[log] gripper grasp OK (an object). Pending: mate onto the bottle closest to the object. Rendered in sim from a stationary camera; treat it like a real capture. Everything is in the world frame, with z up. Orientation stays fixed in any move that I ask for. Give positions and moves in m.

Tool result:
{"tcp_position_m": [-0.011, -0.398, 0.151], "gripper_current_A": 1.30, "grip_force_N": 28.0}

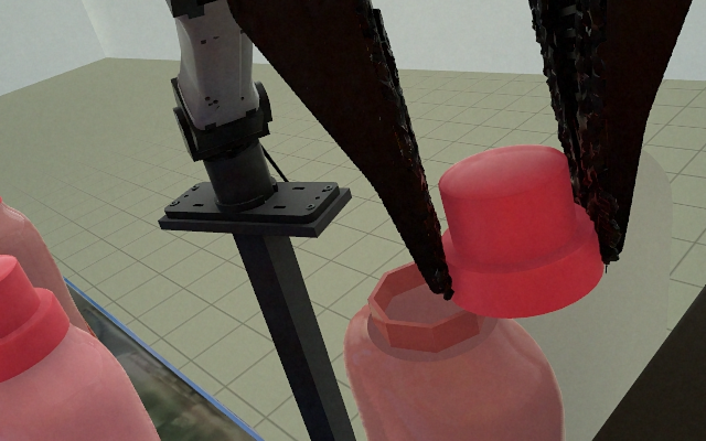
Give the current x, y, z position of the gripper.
[-0.011, -0.398, 0.151]
